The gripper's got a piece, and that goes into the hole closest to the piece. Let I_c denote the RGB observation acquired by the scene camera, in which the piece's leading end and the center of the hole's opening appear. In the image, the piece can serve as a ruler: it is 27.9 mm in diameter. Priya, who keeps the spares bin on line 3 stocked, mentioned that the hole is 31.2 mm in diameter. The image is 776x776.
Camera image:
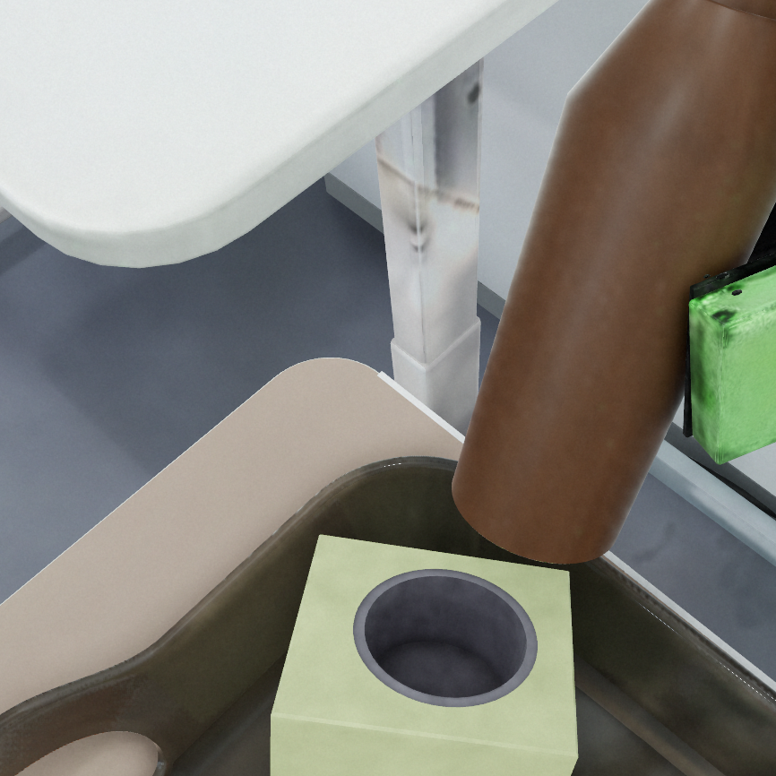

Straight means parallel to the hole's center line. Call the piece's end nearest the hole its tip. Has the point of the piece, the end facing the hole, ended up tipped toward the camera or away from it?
Toward the camera

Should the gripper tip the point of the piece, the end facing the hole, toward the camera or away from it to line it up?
Away from it

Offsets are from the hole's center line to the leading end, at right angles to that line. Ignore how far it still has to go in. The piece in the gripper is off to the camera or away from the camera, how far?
To the camera, 2.9 mm.

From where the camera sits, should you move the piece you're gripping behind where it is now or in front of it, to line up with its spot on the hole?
Behind

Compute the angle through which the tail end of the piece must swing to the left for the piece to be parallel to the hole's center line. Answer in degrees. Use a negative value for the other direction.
5

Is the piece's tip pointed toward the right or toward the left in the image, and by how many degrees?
Toward the left, 5°
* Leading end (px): (535, 505)
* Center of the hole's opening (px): (446, 632)
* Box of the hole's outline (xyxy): [364, 576, 526, 697]
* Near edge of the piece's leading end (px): (526, 559)
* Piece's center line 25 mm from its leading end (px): (586, 371)
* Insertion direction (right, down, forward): [-0.16, 0.72, 0.67]
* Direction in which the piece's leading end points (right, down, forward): [-0.25, 0.73, 0.64]
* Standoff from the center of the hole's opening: 36.8 mm
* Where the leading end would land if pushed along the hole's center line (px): (496, 656)
